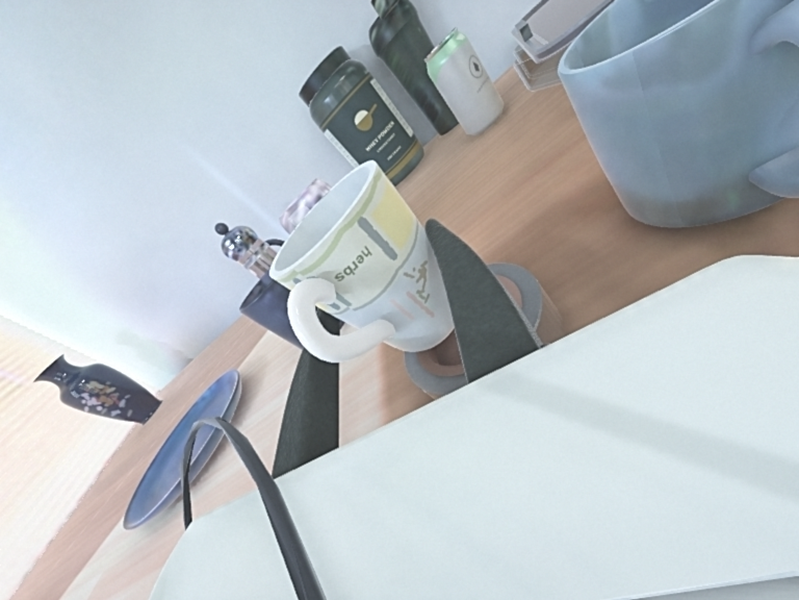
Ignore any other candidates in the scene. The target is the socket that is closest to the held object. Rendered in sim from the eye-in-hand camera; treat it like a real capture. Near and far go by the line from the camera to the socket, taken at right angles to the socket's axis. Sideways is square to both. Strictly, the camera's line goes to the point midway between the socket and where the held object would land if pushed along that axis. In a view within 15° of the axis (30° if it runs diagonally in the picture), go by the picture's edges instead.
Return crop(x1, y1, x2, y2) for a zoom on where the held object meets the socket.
crop(250, 120, 580, 450)
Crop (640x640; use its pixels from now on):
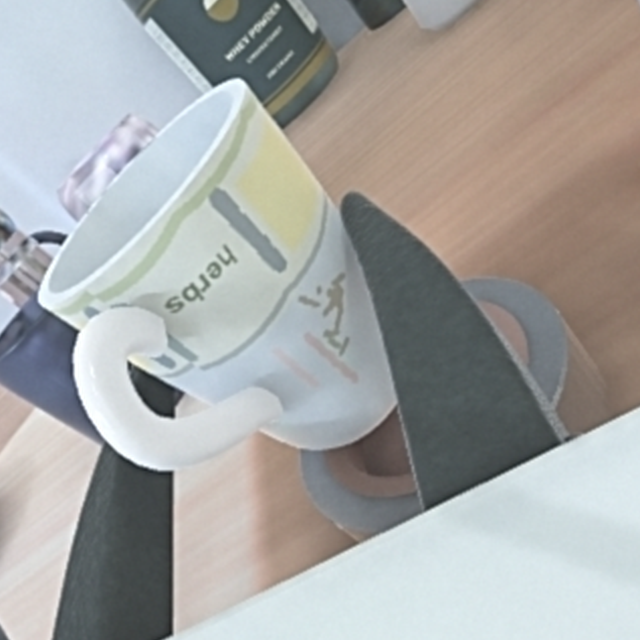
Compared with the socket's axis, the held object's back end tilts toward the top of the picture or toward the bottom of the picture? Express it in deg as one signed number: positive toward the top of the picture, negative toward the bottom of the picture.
-1
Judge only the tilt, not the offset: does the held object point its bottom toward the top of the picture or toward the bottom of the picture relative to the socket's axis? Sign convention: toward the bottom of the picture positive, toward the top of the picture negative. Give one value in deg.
-1
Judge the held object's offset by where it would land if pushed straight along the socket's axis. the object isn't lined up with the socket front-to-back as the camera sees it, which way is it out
back, away from the camera
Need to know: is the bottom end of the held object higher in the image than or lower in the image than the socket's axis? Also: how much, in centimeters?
lower, 1.3 cm
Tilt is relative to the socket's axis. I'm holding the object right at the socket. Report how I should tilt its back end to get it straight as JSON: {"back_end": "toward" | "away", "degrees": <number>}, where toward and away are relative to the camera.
{"back_end": "away", "degrees": 4}
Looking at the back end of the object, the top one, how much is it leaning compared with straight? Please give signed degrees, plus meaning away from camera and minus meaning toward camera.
-4°
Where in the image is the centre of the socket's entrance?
[413, 390]
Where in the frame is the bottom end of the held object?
[349, 384]
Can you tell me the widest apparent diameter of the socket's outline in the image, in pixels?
197 px
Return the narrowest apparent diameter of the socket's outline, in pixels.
125 px
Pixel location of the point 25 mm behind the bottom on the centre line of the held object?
[300, 339]
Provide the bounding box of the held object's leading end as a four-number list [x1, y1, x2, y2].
[293, 325, 414, 450]
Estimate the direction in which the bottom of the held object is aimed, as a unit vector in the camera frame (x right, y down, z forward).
[0.64, 0.57, 0.51]
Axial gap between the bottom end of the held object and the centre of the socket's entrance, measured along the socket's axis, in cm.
0.4 cm
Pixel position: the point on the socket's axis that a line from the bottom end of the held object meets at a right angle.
[405, 381]
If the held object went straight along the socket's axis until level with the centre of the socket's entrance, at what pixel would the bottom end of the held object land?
[357, 392]
